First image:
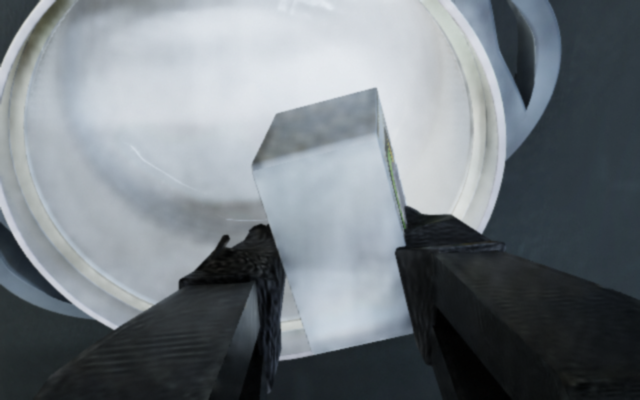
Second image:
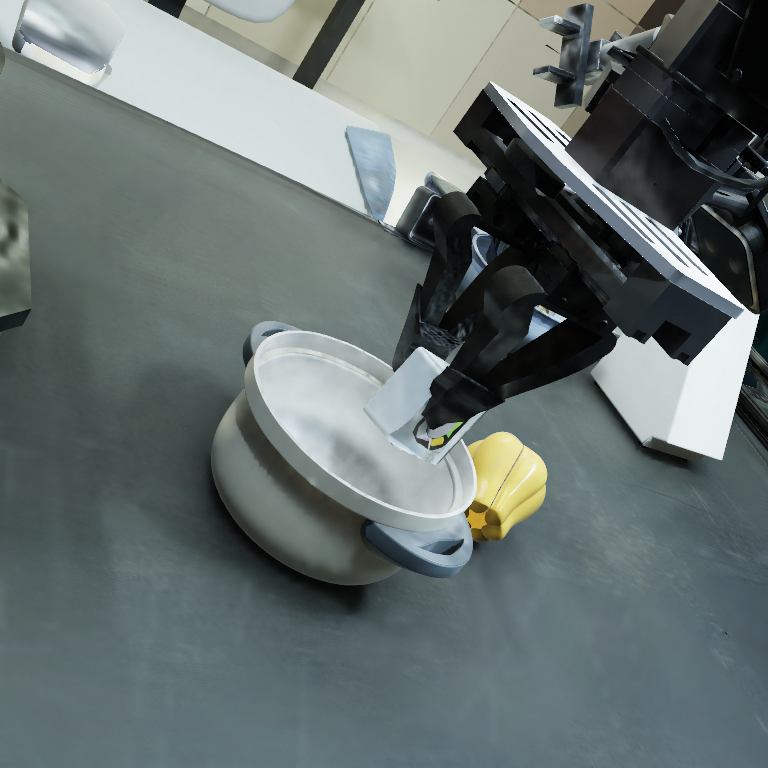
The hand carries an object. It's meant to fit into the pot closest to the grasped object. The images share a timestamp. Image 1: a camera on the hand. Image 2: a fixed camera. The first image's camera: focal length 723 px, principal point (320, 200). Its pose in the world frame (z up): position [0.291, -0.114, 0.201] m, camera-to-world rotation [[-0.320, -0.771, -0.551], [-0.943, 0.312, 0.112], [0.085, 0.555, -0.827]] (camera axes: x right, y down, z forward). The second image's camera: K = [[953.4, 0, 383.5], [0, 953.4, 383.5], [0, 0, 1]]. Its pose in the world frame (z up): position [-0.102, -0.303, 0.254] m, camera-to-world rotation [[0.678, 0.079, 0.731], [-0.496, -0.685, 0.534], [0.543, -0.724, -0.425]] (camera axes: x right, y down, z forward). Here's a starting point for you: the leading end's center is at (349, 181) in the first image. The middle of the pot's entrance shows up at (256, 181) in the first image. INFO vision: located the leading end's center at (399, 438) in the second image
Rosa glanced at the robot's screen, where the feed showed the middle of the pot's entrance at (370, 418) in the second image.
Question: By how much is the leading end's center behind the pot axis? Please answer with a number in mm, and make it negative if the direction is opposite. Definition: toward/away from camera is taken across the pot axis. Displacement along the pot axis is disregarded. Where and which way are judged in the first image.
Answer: -2.2
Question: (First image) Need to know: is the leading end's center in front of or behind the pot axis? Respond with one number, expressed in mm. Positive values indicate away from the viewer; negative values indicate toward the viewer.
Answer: -2.2
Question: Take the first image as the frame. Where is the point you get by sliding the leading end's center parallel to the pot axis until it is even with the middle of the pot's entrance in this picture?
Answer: (345, 162)
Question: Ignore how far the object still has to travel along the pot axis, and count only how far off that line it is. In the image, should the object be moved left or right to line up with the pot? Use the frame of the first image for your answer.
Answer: Left
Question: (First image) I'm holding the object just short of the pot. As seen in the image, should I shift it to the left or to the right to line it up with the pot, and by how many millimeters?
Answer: To the left, 21.0 mm
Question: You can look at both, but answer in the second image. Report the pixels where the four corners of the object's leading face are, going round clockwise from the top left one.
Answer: (361, 410), (409, 433), (436, 465), (388, 444)
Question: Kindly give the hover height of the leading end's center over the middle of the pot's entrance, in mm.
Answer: 8.3 mm
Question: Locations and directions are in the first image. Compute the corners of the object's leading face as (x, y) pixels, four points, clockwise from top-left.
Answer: (277, 111), (376, 85), (418, 247), (326, 267)
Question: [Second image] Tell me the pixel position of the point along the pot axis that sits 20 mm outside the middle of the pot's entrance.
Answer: (394, 386)
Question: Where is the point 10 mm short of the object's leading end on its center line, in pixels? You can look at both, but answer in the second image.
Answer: (414, 421)
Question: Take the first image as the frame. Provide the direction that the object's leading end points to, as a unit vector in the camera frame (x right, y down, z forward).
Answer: [0.07, -0.37, 0.93]
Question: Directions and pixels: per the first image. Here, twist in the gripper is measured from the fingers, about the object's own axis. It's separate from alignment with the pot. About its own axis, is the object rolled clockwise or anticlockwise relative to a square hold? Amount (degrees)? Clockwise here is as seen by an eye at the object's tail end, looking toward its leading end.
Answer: Anticlockwise, 12 deg
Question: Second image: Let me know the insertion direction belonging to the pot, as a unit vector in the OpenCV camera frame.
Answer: [-0.54, 0.72, 0.42]
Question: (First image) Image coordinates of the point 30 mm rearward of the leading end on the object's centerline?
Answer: (344, 237)
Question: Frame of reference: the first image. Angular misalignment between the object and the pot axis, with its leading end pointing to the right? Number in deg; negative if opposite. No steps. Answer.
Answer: 8
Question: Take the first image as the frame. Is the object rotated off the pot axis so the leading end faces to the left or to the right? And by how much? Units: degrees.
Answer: Right, 8 deg
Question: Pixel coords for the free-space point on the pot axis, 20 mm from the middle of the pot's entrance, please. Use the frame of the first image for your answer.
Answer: (257, 232)
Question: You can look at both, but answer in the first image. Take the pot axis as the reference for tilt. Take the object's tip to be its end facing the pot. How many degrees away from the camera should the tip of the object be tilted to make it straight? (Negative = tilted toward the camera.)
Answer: -13°
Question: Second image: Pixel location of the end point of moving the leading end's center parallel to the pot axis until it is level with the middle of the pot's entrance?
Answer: (389, 452)
